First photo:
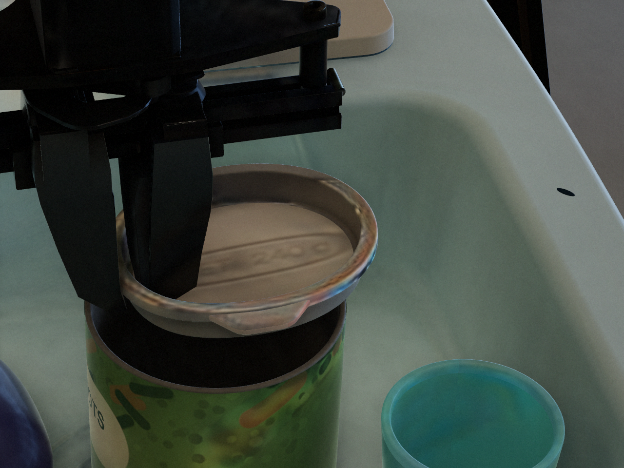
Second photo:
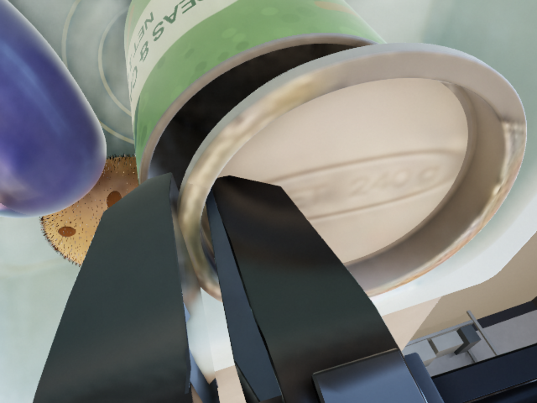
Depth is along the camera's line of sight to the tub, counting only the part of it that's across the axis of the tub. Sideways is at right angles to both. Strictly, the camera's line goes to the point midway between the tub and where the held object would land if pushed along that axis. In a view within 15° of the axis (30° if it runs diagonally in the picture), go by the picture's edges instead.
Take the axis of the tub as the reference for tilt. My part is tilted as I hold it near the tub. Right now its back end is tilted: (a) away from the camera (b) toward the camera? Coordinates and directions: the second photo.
b
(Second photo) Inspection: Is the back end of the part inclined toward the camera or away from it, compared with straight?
The back end is inclined 7° toward the camera.
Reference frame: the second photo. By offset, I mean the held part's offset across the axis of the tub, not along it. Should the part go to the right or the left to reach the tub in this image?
The left
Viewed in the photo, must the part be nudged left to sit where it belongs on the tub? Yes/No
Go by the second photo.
Yes
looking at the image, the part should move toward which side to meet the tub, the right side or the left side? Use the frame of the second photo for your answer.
the left side
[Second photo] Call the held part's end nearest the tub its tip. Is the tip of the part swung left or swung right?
It's swung right.
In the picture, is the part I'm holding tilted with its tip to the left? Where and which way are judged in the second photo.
No
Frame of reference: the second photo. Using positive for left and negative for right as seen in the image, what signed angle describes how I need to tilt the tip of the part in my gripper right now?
2°
